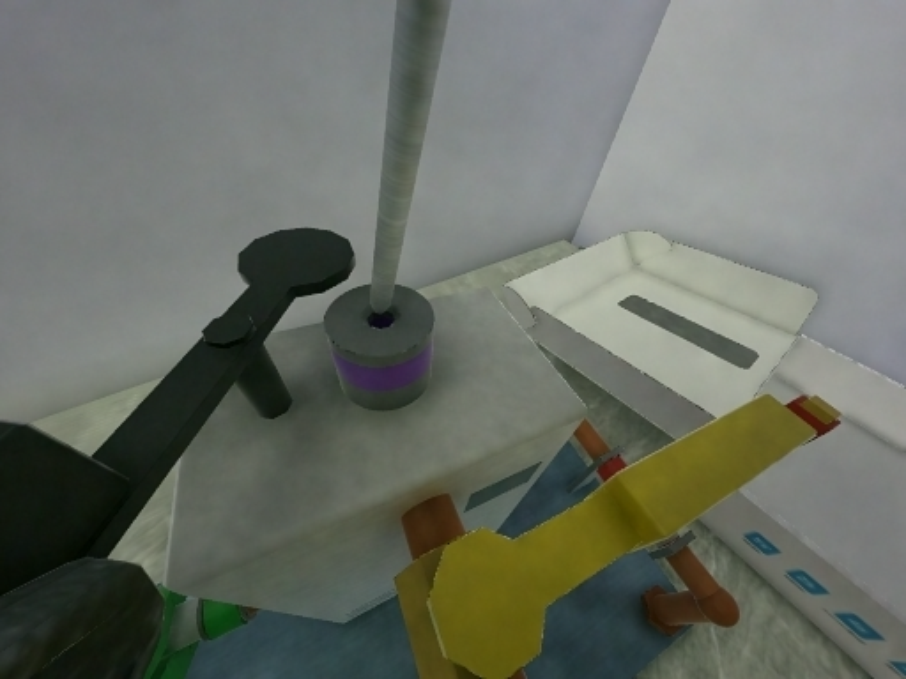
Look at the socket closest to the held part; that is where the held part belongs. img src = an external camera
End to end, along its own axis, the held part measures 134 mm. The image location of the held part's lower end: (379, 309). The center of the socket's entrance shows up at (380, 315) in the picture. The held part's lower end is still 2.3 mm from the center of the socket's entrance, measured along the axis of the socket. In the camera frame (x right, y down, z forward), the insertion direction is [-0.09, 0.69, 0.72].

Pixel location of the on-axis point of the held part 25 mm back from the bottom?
(389, 241)

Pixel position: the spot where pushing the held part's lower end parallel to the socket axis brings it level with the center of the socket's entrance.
(379, 316)

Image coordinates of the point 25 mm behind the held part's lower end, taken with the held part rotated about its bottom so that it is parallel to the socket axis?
(368, 212)

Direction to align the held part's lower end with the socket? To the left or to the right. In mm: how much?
0.2 mm right

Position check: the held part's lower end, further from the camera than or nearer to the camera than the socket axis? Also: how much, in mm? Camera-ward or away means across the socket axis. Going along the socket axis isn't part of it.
0.5 mm nearer

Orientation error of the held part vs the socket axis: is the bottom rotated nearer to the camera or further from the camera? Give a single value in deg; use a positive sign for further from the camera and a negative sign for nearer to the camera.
19

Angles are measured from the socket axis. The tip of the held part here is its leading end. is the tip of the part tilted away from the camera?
yes

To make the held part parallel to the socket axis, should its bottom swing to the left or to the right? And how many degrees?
7° right
